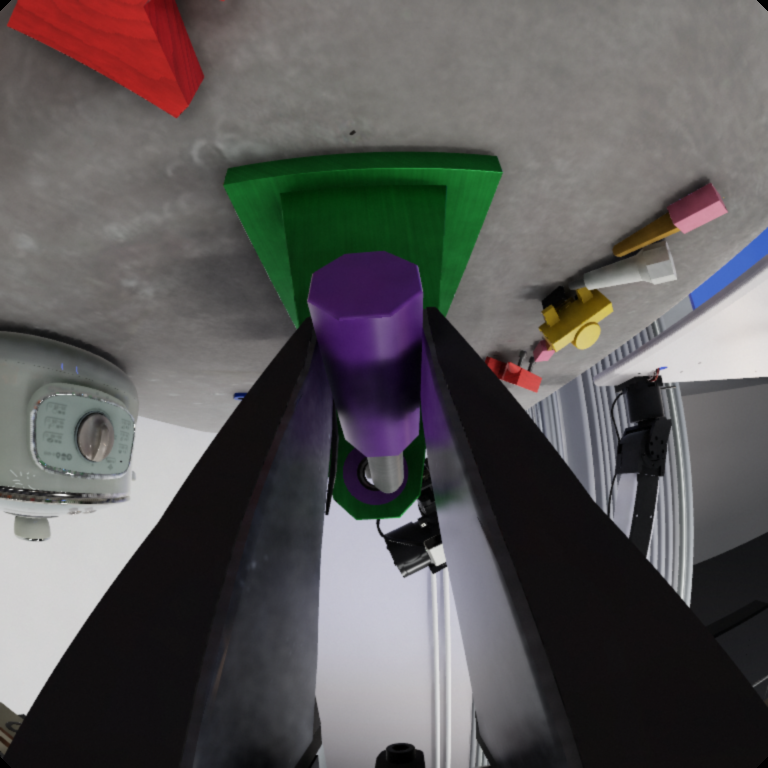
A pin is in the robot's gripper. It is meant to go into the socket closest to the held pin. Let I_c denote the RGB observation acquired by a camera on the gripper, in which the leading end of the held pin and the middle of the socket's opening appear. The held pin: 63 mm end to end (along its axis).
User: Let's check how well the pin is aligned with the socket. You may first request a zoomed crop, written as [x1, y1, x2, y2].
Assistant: [320, 420, 460, 560]
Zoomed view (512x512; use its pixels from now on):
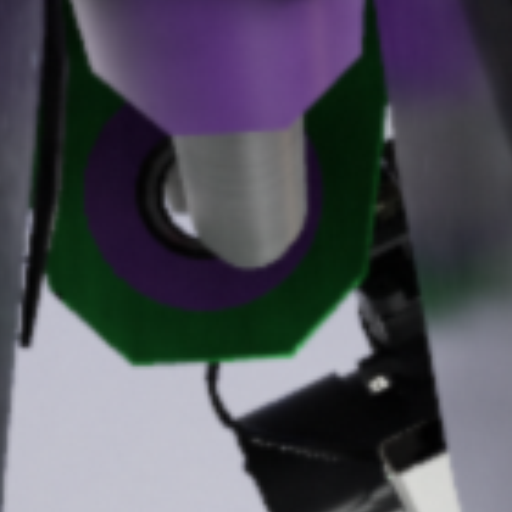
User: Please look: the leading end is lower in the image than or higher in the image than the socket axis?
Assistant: Lower
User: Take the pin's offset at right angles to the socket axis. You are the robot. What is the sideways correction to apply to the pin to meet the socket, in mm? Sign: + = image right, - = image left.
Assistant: -3.5 mm
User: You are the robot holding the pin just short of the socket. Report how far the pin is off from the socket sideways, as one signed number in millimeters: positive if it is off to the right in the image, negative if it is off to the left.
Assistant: +3.5 mm
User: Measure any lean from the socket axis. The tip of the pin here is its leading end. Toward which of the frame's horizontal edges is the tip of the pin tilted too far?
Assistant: Toward the bottom edge
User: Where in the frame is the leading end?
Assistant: (250, 231)
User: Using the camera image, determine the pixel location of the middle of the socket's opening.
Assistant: (203, 192)
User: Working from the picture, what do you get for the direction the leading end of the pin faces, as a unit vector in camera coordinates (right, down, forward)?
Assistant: [0.06, 0.62, 0.78]
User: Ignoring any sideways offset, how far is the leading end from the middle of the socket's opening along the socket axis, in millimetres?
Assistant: Hard to tell when looking along the axis: roughly 3 to 14 mm. A look from the side would help.
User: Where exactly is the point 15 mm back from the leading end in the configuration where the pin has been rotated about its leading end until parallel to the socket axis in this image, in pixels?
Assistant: (253, 234)
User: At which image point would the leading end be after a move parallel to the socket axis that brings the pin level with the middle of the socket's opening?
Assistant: (250, 230)
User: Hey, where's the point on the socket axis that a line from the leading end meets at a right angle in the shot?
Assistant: (202, 191)
